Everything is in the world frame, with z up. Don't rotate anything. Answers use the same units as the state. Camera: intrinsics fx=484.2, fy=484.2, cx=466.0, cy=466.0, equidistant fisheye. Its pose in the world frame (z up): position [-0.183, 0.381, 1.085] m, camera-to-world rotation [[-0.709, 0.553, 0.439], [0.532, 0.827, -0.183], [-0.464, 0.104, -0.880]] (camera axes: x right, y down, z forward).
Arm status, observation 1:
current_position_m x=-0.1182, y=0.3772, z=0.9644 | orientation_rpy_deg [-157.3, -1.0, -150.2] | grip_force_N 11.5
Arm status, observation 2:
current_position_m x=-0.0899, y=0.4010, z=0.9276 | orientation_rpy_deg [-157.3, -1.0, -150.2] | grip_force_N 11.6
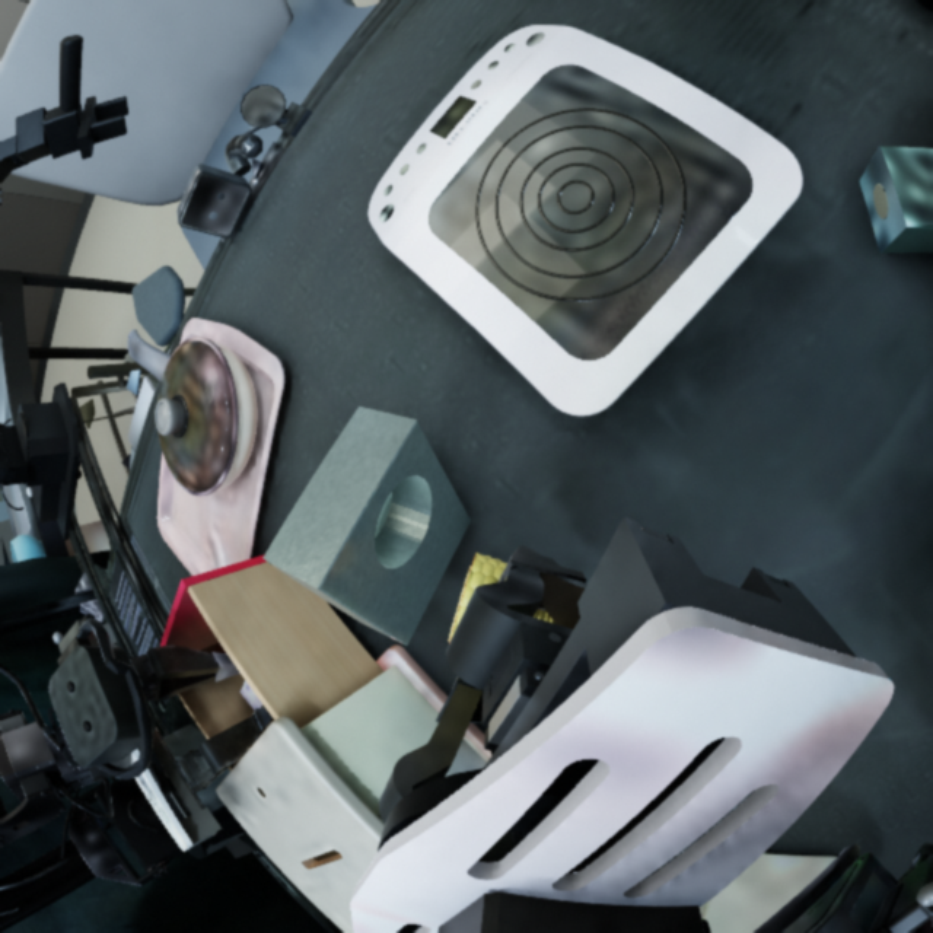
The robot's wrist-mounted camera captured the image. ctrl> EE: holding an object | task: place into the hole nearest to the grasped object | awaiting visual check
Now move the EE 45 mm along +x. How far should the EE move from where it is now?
x=0.0450, y=0.0000, z=0.0000
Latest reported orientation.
[-157.3, -1.0, -150.2]
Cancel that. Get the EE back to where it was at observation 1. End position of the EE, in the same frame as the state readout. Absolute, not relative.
x=-0.1182, y=0.3772, z=0.9644
